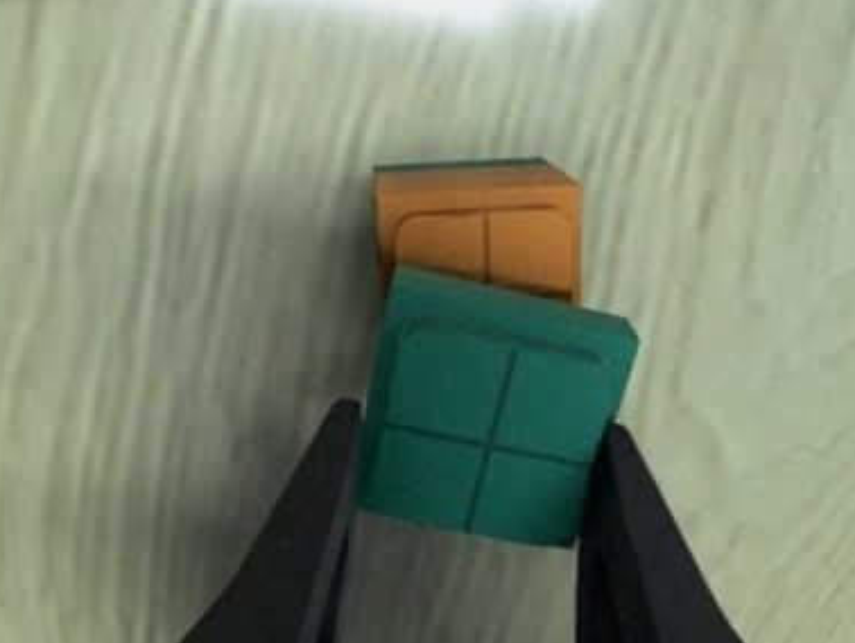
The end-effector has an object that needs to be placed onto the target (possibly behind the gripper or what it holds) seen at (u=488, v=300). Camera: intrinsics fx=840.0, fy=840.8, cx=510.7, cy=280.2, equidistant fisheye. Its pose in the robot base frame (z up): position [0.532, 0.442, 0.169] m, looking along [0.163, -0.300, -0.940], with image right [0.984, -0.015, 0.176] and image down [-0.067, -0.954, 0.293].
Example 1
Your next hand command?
Tilt the object's tail end 6.0° right and 4.3° away from the camera, pivoting on its leading end. Turn it 15.2° counterclockwise, as seen from its tail end. Move the object 6 mm right and 8 mm toward the camera. Then slide it straight on.
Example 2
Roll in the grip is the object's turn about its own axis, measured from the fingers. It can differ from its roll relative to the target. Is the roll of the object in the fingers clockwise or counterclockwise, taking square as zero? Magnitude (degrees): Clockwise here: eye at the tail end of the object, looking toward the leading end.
clockwise, 7.1°
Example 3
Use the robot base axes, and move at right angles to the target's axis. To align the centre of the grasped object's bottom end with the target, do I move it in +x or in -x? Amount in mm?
+x, 3 mm
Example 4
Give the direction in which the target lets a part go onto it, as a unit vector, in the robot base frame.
[0.00, 0.00, -1.00]
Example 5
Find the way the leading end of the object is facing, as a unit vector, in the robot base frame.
[0.12, -0.04, -0.99]
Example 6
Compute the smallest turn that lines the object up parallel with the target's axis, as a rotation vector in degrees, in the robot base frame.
[2, 7, 0]
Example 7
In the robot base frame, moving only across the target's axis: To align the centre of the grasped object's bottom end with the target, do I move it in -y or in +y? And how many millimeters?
+y, 9 mm
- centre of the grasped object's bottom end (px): (486, 399)
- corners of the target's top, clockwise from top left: (394, 218), (575, 208), (574, 374), (404, 388)
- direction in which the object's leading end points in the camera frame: [-0.05, -0.26, 0.96]
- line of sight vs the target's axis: 20.4°
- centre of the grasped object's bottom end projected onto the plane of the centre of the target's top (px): (471, 358)
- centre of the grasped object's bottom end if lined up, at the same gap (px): (505, 335)
